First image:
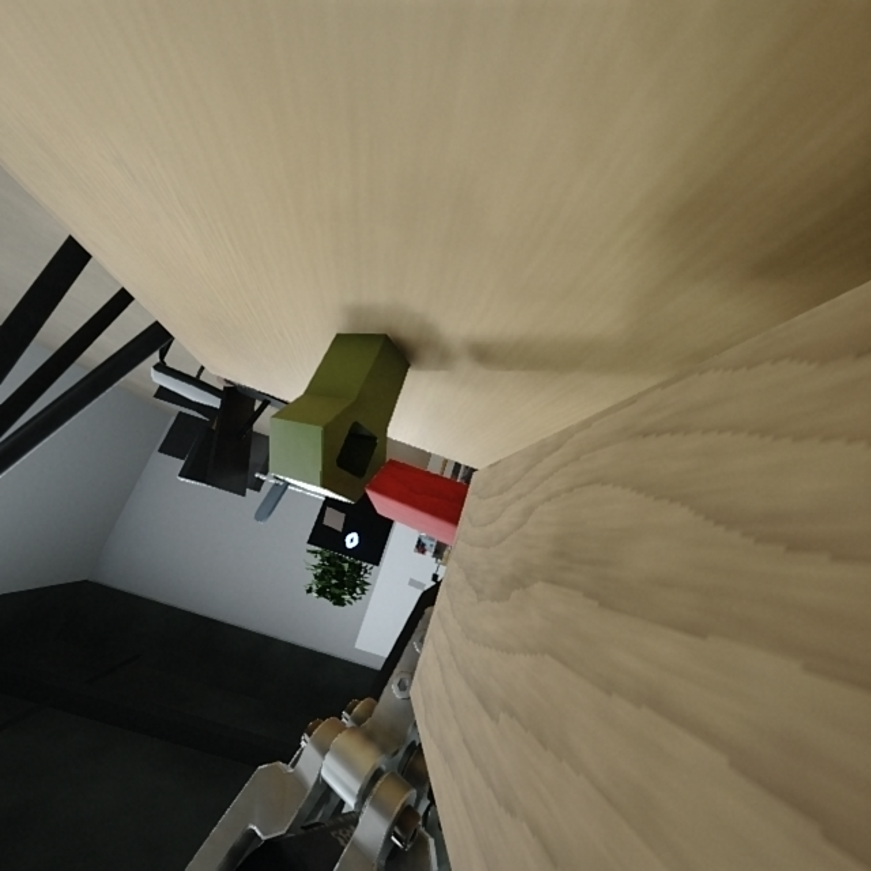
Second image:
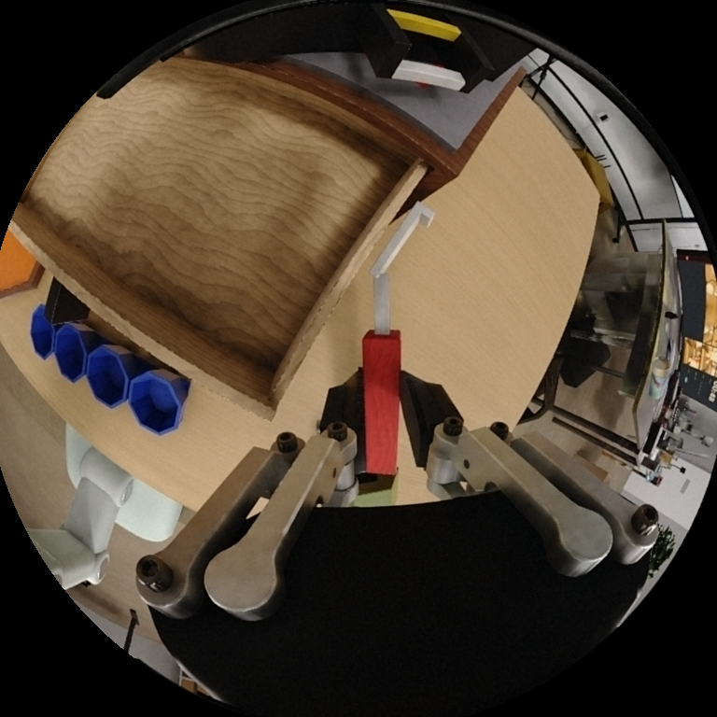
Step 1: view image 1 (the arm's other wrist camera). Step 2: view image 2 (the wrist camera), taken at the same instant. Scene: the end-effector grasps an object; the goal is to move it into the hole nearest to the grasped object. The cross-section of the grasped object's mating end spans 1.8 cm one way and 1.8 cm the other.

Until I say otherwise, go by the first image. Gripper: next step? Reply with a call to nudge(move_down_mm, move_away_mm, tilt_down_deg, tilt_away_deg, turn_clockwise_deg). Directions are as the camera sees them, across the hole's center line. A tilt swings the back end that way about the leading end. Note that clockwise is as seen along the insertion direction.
nudge(-11.5, -6.6, -5, 2, -22)
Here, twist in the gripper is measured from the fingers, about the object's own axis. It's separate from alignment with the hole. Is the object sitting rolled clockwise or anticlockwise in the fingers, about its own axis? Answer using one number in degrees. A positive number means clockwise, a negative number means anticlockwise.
+10
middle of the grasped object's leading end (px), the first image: (382, 485)
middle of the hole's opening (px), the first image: (358, 450)
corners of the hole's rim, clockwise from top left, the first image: (354, 419), (379, 438), (362, 480), (334, 464)
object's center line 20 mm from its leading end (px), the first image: (421, 500)
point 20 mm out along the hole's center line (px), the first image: (397, 459)
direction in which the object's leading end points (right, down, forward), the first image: [-0.83, -0.23, 0.51]
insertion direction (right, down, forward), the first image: [-0.87, -0.15, 0.47]
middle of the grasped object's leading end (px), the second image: (382, 465)
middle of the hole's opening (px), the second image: (365, 473)
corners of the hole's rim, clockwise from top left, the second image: (347, 466), (375, 462), (384, 479), (353, 485)
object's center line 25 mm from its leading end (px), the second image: (382, 432)
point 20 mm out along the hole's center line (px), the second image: (364, 448)
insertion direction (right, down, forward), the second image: [0.04, 0.97, 0.22]
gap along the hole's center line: 12 mm
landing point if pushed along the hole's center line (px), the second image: (382, 479)
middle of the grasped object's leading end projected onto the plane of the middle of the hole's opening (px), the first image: (361, 479)
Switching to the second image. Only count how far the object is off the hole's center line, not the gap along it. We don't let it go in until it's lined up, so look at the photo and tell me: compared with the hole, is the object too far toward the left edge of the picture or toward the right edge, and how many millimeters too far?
Toward the right edge, 11 mm
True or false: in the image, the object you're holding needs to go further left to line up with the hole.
True
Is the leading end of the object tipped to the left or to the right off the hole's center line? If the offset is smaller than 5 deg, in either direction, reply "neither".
neither
